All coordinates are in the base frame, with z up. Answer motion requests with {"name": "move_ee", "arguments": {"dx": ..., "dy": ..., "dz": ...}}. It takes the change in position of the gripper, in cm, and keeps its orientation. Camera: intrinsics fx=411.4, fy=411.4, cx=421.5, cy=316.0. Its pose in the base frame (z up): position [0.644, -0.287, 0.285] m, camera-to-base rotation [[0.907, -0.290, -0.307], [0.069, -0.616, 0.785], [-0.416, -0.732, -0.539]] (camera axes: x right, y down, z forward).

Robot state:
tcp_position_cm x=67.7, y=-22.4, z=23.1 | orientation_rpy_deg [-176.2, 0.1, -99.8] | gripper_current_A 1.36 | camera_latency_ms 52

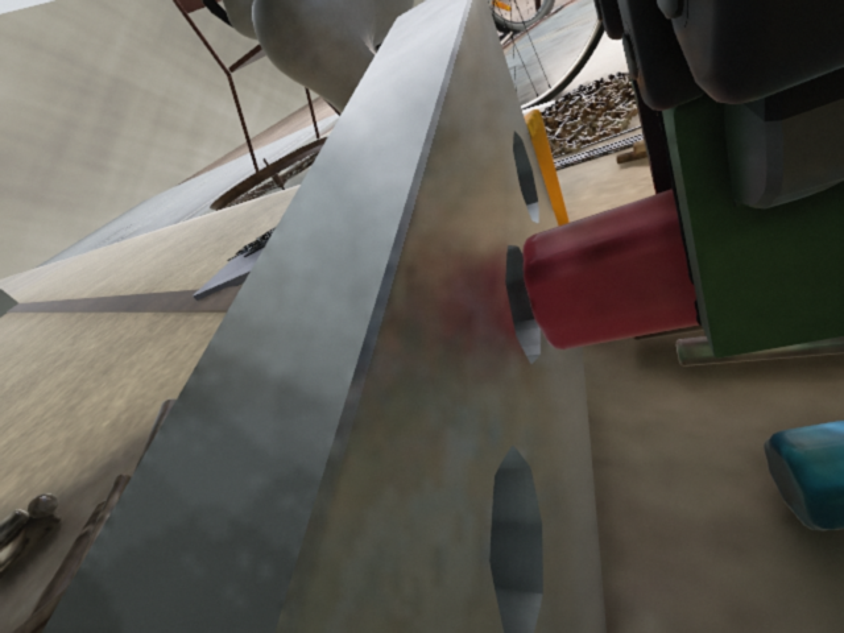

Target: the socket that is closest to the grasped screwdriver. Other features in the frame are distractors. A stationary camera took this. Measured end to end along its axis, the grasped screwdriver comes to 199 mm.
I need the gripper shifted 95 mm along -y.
{"name": "move_ee", "arguments": {"dx": 0.0, "dy": -9.5, "dz": 0.0}}
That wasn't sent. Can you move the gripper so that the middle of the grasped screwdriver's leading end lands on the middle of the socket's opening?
{"name": "move_ee", "arguments": {"dx": -0.3, "dy": 0.1, "dz": -0.2}}
